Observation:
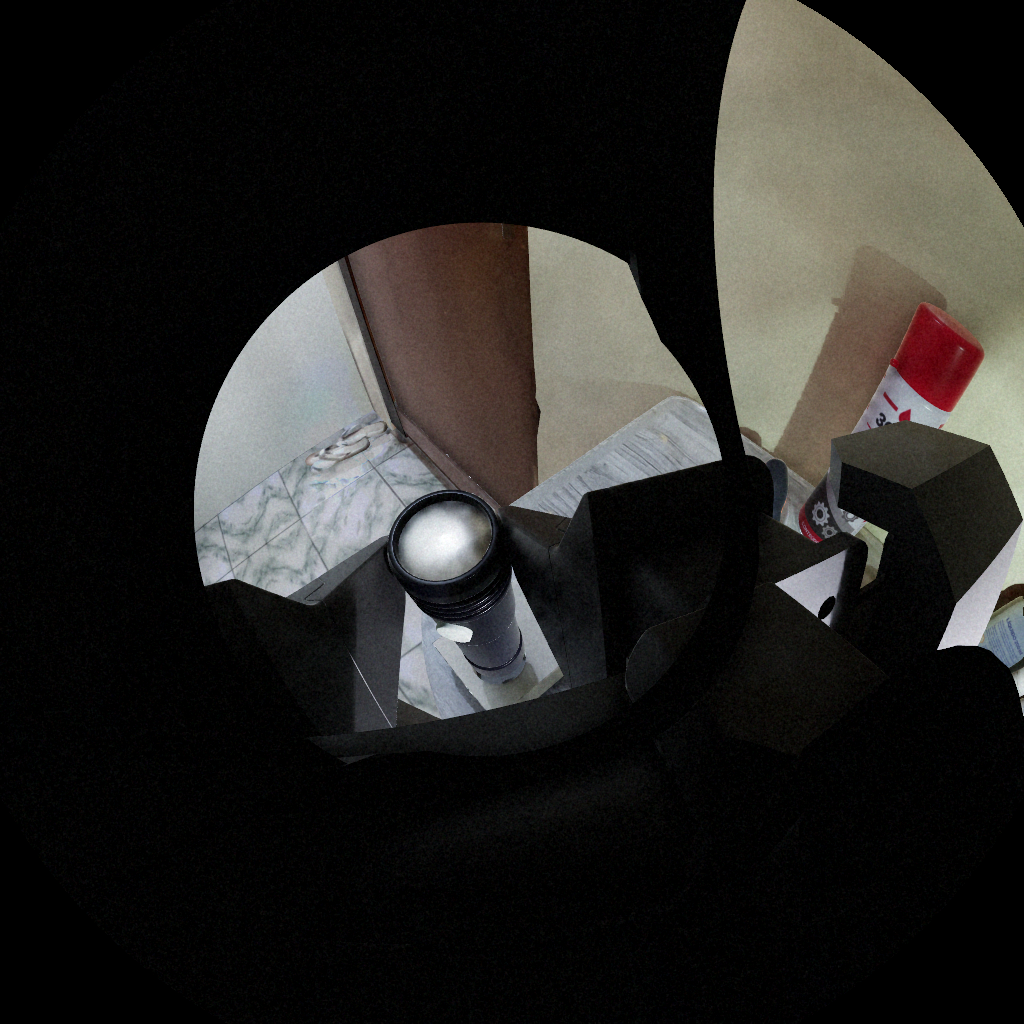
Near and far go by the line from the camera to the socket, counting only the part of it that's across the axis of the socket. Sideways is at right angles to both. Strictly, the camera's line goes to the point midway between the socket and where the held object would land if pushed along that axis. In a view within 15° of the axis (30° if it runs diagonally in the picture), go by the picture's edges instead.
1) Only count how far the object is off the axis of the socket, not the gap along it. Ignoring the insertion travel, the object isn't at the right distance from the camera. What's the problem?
It's too close to the camera.
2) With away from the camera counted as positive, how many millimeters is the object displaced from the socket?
-2.4 mm
